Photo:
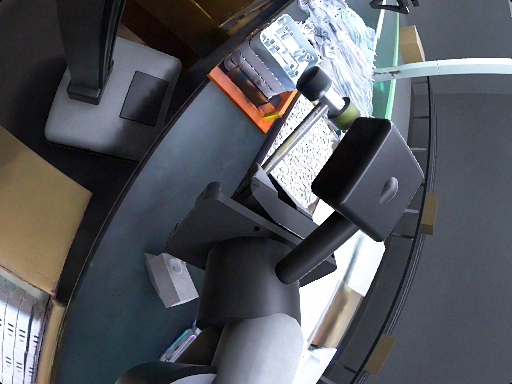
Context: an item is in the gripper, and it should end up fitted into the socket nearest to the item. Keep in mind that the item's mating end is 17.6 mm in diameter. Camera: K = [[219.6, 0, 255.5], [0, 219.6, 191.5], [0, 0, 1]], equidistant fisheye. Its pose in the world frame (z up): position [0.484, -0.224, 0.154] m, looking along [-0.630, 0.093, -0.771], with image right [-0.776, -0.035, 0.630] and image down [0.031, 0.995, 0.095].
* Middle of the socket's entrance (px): (175, 265)
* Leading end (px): (183, 261)
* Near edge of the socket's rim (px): (172, 267)
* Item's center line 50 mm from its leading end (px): (201, 241)
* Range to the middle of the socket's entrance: 30.4 cm
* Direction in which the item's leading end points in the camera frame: [-0.63, 0.67, 0.40]
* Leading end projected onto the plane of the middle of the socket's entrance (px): (175, 266)

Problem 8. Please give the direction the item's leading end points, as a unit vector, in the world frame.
[0.25, 0.73, -0.64]

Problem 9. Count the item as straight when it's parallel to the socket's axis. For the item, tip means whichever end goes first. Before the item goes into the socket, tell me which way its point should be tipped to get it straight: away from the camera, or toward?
Toward

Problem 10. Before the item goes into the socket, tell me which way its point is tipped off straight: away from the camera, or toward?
Away

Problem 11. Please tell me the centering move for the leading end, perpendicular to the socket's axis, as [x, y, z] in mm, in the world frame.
[0.0, -0.5, -0.5]

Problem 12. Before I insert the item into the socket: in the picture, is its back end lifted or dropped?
Lifted

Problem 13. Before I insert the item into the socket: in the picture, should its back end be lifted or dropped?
Dropped

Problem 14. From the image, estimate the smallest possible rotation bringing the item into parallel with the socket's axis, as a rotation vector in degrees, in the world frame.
[-3, -14, -17]

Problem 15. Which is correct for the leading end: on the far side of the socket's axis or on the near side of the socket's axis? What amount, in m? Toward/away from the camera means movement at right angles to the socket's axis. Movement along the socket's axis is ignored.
Hard to tell from this view: probably between 0.0020 m to the near side and 0.0090 m to the far side. I'd look again from closer, or from another side.
